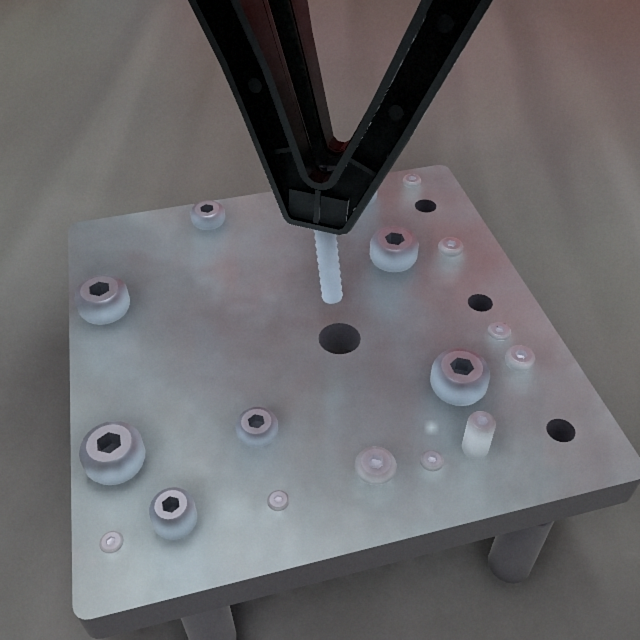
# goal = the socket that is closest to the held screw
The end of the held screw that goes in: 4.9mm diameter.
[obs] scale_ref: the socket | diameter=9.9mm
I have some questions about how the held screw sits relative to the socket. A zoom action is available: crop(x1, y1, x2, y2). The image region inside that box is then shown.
crop(240, 200, 450, 410)
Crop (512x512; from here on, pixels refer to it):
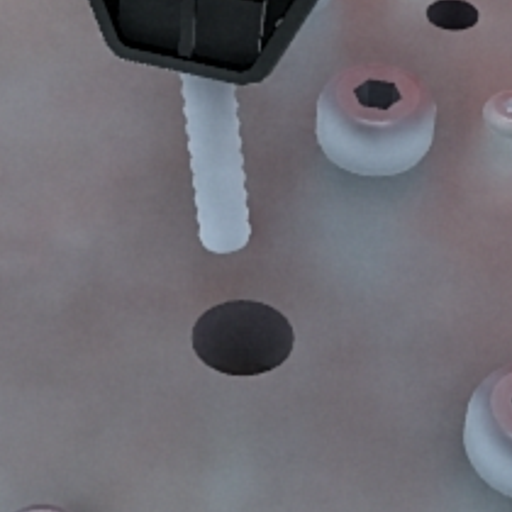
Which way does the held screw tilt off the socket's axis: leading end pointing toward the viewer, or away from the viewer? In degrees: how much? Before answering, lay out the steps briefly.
If it were straight, the held screw would be seen about 46° from end-on
It's seen about 57° from end-on
Its rear end leans 57 - 46 = 11° away from the viewer, so its leading end points toward the viewer
=> toward, 11 degrees
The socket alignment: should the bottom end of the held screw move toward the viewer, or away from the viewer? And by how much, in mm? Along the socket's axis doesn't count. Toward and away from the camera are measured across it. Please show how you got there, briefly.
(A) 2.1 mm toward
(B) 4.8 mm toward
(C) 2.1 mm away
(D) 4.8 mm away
Leading end at (225, 240), socket at (242, 337)
Gap along the axis ≈ 8.5 mm
Pushed straight in, it lands at (225, 301)
Its miss has a component of 35.6 px away from the viewer
Scale that way ≈ 7.48 px/mm
Offset = 35.6 / 7.48 = 4.8 mm
=> B
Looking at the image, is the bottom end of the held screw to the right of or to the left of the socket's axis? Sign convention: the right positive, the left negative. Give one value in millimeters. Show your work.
Leading end at (225, 240), socket at (242, 337)
Gap along the axis ≈ 8.5 mm
Pushed straight in, it lands at (225, 301)
Its miss has a component of 18.2 px to the left
Scale that way ≈ 10.24 px/mm
Offset = 18.2 / 10.24 = 1.8 mm
=> -1.8
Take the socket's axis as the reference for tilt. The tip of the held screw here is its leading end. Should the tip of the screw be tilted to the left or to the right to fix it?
The tip should be tilted to the left.
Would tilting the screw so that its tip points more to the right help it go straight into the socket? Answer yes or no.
no
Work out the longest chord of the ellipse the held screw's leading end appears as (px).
52 px
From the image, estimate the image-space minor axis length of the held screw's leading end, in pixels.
28 px
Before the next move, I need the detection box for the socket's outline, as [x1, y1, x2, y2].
[191, 299, 294, 376]
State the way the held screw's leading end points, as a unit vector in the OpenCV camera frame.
[0.10, 0.82, 0.57]
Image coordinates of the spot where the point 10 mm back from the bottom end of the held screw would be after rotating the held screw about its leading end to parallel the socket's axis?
(226, 161)
